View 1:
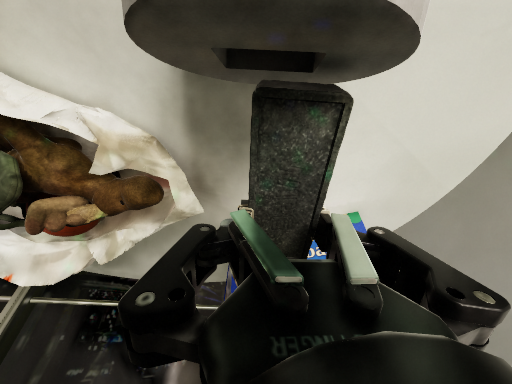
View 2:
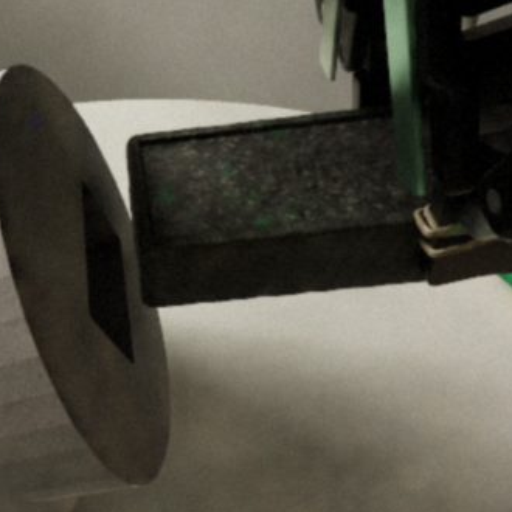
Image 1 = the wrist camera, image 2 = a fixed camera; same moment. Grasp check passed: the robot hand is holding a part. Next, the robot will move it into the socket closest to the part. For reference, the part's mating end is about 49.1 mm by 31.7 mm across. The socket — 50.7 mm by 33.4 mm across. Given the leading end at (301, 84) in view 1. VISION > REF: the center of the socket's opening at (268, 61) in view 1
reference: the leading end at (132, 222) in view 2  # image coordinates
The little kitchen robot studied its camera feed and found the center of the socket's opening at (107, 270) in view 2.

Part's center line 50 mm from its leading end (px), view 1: (288, 169)
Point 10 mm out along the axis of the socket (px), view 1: (266, 83)
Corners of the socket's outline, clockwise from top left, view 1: (209, 47), (327, 52), (313, 72), (225, 68)
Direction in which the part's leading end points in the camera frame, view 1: [0.05, -0.82, -0.57]
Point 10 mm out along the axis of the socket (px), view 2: (138, 261)
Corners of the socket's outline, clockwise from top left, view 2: (80, 176), (120, 239), (134, 366), (89, 316)
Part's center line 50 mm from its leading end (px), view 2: (288, 205)
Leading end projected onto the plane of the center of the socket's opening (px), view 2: (106, 231)
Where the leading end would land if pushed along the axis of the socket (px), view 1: (303, 65)
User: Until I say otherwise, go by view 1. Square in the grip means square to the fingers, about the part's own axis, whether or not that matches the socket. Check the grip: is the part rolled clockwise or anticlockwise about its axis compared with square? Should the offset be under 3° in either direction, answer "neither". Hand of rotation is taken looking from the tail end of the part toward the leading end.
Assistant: Anticlockwise
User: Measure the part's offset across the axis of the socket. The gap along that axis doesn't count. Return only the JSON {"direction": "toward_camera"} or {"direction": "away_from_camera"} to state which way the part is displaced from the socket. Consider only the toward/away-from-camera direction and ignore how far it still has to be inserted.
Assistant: {"direction": "away_from_camera"}
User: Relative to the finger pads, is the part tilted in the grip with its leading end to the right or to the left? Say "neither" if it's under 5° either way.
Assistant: neither
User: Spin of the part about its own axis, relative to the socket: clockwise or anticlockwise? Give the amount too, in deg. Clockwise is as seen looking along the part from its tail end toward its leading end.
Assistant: 0°
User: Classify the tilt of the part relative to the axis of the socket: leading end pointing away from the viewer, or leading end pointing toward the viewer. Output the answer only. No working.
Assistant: Toward
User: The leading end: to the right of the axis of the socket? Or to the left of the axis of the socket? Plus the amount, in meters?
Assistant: Right, 0.018 m
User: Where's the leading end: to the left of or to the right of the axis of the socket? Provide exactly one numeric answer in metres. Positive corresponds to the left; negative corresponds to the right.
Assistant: -0.018
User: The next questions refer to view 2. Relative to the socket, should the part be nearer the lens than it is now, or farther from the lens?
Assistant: Nearer
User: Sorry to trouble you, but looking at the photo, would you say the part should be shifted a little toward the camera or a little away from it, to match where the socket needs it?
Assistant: toward
